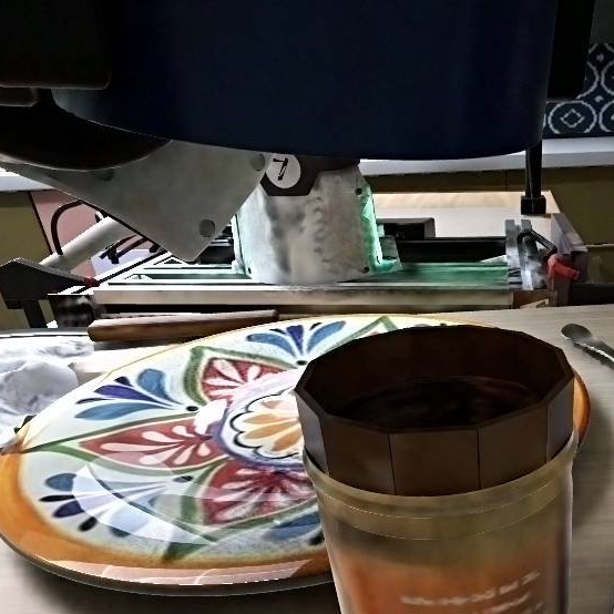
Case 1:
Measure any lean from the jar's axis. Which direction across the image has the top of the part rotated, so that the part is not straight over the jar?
Right

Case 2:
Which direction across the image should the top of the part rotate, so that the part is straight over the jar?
Left

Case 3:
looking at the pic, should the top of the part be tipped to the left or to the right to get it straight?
left

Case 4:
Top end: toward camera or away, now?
toward

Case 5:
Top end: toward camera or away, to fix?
away

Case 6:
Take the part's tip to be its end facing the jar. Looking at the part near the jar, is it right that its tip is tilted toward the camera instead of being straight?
No

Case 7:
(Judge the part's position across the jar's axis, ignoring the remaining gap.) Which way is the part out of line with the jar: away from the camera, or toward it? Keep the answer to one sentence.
It is out of line toward the camera.

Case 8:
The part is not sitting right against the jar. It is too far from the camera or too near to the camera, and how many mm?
Too near to the camera, by 10.3 mm.

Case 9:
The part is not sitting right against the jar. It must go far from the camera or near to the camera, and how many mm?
Far from the camera, by 10.3 mm.

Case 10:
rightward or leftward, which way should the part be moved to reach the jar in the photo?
rightward
